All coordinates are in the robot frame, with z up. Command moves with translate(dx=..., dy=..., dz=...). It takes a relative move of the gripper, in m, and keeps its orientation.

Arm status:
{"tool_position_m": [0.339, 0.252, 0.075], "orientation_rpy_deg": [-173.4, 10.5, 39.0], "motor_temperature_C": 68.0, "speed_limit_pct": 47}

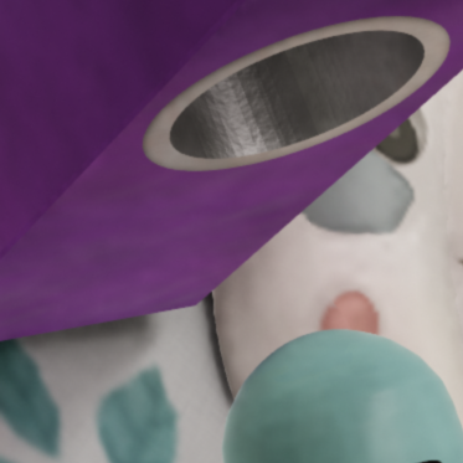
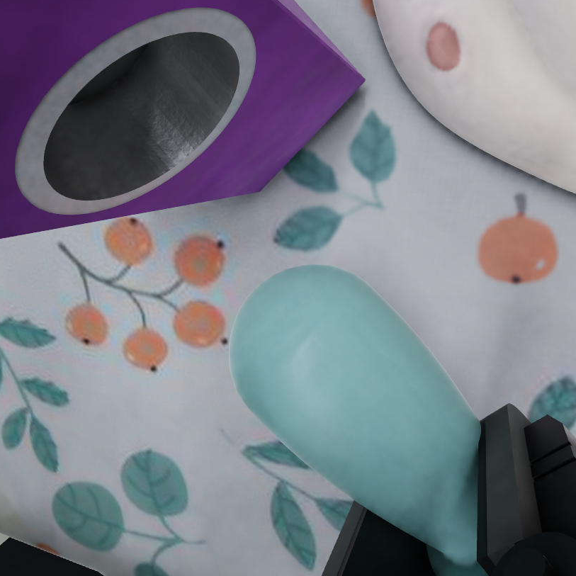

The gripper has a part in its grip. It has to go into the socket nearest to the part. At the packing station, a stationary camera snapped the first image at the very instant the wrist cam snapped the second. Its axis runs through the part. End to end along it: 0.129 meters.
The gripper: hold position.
translate(dx=0.000, dy=0.000, dz=0.000)

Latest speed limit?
47%
